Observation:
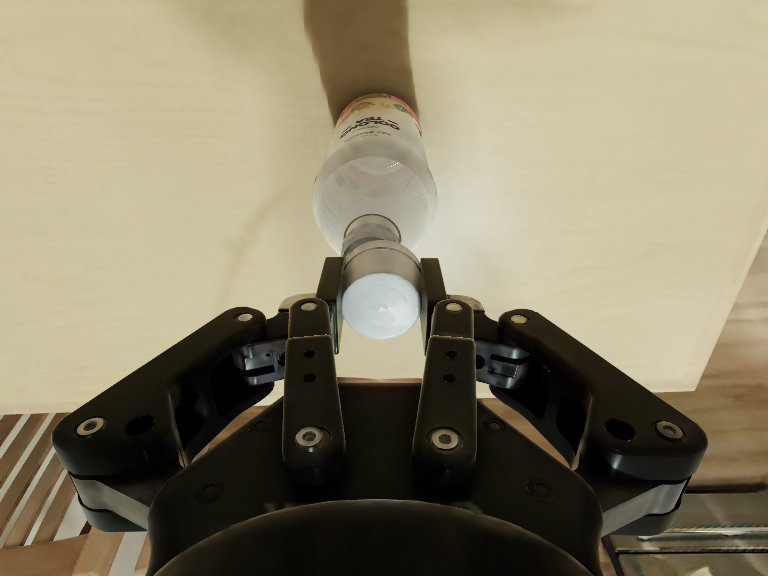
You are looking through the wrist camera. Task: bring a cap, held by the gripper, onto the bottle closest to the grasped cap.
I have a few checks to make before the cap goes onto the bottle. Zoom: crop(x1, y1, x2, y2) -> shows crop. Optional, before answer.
crop(300, 190, 450, 340)
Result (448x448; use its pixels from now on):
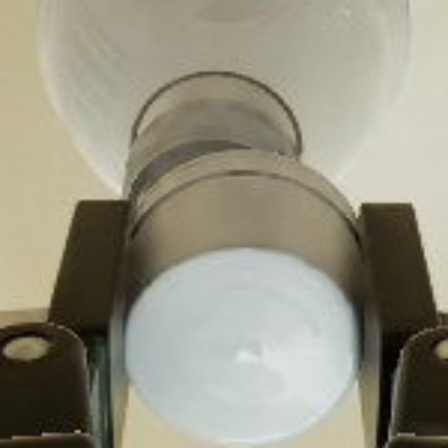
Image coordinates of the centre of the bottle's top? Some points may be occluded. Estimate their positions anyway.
[212, 218]
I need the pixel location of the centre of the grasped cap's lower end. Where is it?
[244, 259]
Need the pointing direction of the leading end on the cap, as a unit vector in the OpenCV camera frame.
[0.01, -0.51, 0.86]
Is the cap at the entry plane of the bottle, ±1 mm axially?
no
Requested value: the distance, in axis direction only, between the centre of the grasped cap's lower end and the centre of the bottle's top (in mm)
12
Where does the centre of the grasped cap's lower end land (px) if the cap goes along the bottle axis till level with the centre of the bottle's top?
[245, 215]
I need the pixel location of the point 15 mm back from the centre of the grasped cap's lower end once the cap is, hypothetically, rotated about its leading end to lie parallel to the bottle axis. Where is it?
[243, 322]
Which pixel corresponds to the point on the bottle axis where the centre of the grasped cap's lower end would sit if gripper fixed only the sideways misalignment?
[210, 262]
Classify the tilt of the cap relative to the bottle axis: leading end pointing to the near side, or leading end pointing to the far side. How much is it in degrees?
3 deg to the far side
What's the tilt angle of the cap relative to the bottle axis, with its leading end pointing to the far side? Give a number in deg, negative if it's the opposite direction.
3
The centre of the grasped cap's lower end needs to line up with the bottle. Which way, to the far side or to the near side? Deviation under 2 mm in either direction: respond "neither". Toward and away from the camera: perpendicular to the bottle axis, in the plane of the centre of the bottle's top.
neither
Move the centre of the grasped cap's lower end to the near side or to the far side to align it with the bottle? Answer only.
far side
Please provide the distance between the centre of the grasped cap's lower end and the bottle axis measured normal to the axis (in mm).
5
